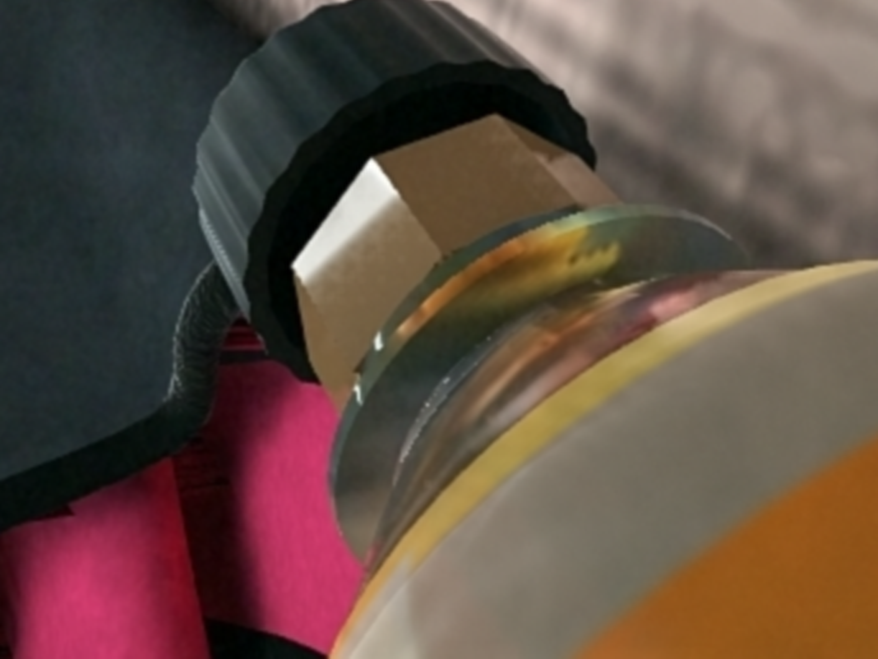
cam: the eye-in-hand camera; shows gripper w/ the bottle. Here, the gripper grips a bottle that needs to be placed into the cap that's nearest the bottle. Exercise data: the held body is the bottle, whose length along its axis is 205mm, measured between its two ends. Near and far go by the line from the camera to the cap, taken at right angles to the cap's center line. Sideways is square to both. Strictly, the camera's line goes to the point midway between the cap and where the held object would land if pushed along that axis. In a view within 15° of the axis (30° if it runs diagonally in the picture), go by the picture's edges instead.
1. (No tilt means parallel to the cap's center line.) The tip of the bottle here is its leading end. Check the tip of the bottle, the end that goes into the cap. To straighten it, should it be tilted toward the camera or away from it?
Away from it

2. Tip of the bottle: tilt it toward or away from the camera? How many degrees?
Away, 2°

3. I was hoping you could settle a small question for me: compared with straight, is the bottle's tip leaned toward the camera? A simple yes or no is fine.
Yes

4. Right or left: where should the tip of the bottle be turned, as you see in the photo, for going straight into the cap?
left

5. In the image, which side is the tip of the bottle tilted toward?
Right

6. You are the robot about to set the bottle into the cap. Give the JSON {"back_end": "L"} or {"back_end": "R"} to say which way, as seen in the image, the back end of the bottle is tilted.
{"back_end": "L"}
